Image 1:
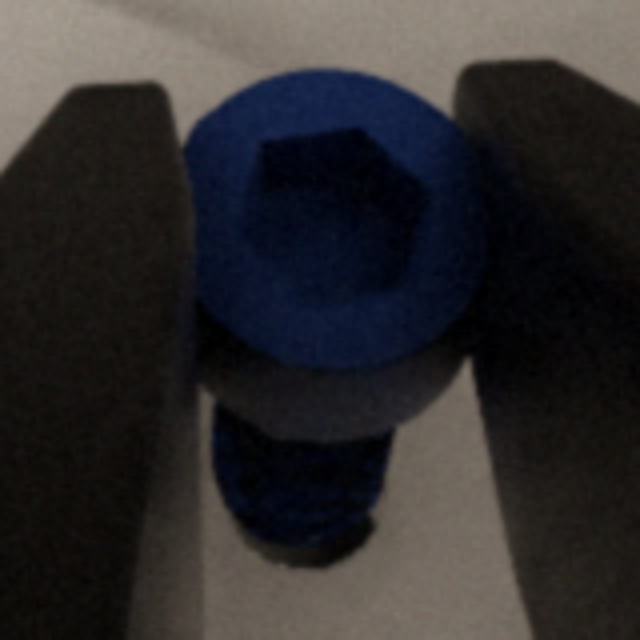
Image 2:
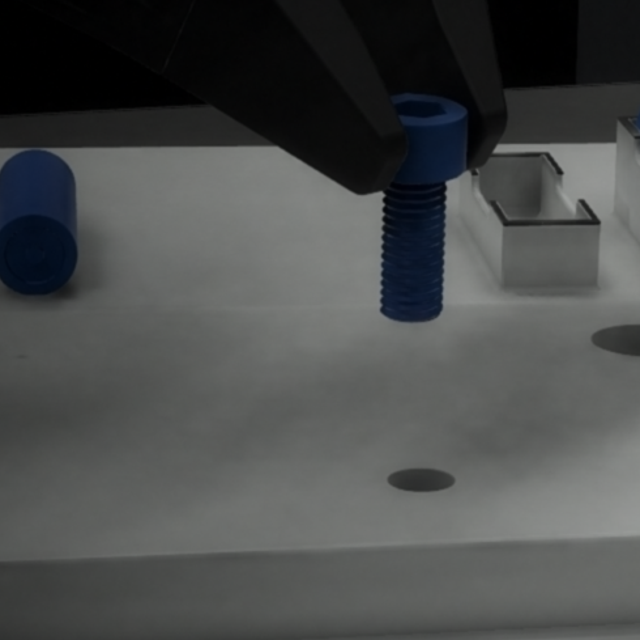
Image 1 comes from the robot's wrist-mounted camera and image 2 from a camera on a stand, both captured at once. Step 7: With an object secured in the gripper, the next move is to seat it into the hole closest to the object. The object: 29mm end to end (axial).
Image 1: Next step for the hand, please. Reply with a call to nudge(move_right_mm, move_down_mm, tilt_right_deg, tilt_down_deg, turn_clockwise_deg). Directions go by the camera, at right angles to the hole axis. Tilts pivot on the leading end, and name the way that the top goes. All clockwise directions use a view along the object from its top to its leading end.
nudge(0.6, -4.3, -3, 5, 0)
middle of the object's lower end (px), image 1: [297, 462]
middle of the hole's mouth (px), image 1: [304, 486]
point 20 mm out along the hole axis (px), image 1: [306, 387]
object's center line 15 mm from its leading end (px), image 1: [313, 342]
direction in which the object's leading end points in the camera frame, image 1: [0.03, 0.56, 0.83]
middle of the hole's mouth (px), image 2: [421, 479]
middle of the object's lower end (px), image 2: [411, 312]
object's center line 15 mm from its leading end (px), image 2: [414, 206]
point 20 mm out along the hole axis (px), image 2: [424, 337]
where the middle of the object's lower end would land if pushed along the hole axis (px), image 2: [408, 468]
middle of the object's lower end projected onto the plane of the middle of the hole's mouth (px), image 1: [295, 564]

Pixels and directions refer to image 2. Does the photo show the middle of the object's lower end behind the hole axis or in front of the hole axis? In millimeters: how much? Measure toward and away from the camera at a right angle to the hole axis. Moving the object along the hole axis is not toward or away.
4 mm behind

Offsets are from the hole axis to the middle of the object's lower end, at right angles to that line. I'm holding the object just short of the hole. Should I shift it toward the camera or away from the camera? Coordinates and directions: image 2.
I should shift it toward the camera.

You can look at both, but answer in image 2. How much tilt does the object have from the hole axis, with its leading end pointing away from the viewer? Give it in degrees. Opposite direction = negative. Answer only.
6

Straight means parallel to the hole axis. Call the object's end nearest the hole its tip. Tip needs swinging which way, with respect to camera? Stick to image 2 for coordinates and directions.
Toward the camera.
